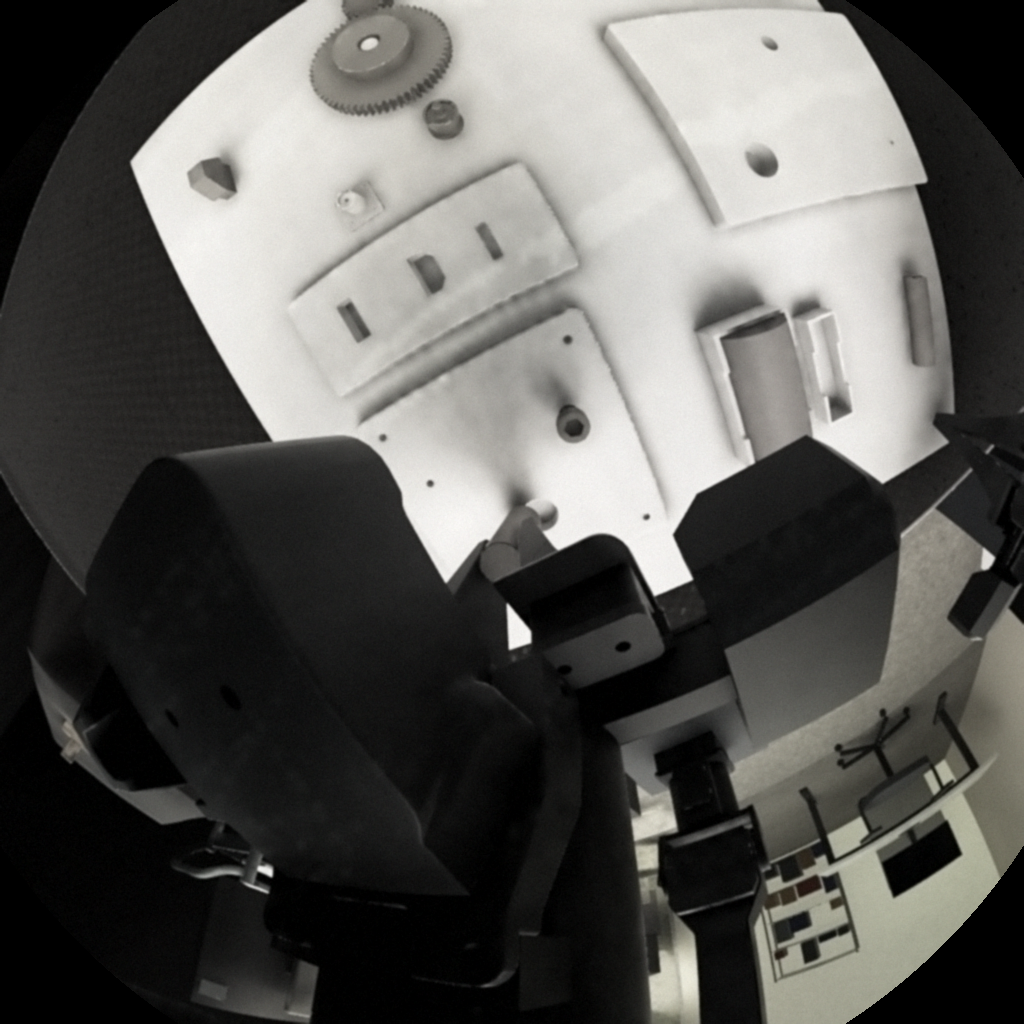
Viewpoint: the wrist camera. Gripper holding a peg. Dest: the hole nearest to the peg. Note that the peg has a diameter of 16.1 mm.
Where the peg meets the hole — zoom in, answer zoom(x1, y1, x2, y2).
zoom(480, 460, 640, 620)
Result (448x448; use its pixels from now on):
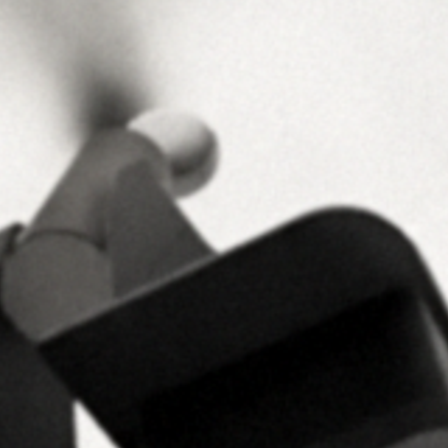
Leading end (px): (122, 175)
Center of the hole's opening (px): (168, 155)
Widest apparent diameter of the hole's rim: 104 px
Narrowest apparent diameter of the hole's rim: 90 px
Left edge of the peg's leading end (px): (73, 174)
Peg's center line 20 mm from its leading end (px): (101, 215)
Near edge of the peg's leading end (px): (122, 126)
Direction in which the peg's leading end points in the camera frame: [0.18, -0.27, 0.95]
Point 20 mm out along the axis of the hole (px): (172, 219)
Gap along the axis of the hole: 6.7 mm
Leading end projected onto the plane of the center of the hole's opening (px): (122, 155)

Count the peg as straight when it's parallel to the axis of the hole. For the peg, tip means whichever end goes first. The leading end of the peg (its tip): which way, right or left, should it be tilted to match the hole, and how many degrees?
Left, 8°

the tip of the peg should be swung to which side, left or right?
left

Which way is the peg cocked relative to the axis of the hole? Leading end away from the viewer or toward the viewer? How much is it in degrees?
13° away

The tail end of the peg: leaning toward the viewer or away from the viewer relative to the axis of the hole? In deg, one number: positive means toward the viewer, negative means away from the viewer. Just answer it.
13
